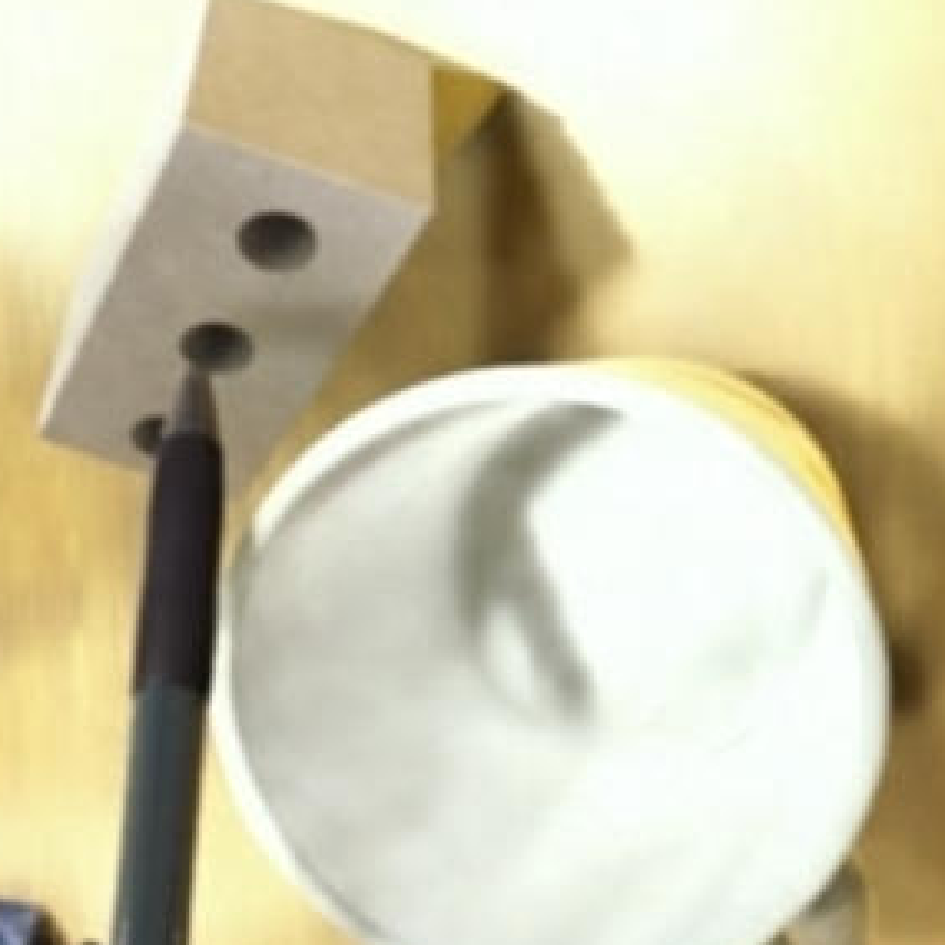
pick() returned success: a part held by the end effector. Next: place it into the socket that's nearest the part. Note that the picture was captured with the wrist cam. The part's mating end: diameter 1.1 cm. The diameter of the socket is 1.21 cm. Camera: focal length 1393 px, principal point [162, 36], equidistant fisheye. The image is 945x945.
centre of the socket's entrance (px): [217, 348]
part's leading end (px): [197, 372]
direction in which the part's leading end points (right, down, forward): [0.08, -0.65, 0.75]
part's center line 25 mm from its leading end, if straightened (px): [175, 503]
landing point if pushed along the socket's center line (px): [204, 328]
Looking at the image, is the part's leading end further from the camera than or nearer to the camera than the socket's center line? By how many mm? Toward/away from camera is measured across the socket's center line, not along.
4.1 mm nearer
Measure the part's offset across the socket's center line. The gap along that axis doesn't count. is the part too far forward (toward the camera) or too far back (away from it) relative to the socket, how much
too far forward, 4.1 mm
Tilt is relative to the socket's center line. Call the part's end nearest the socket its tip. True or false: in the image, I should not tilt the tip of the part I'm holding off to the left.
True
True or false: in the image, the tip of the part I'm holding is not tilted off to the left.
False
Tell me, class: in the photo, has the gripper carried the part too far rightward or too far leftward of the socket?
It has carried it too far leftward.
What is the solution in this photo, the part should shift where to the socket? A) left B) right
B
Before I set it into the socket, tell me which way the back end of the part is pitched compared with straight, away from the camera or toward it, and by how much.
Away from the camera by 6°
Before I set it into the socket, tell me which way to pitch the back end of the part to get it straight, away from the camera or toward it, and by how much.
Toward the camera by 6°
